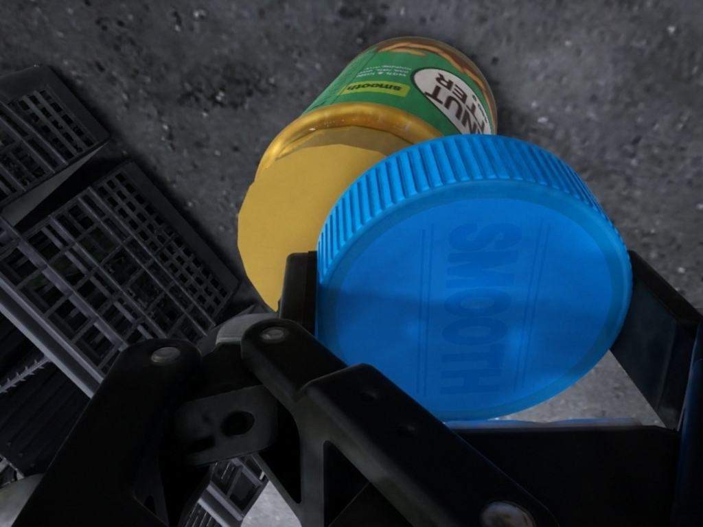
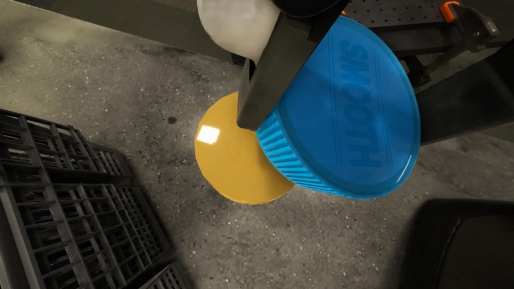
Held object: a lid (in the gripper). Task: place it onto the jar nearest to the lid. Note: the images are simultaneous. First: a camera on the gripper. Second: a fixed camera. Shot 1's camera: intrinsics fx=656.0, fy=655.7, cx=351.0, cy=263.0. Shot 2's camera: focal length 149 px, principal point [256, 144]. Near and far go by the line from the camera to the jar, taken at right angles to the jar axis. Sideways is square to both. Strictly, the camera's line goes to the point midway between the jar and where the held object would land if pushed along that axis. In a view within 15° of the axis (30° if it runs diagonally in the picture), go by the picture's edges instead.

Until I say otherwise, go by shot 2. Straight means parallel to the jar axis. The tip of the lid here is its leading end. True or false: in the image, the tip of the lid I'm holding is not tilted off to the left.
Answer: False

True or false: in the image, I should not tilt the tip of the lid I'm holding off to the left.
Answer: True

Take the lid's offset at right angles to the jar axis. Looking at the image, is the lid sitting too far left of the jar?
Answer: No

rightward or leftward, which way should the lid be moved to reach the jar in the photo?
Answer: leftward

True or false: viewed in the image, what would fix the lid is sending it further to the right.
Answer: False

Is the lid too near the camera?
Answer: No
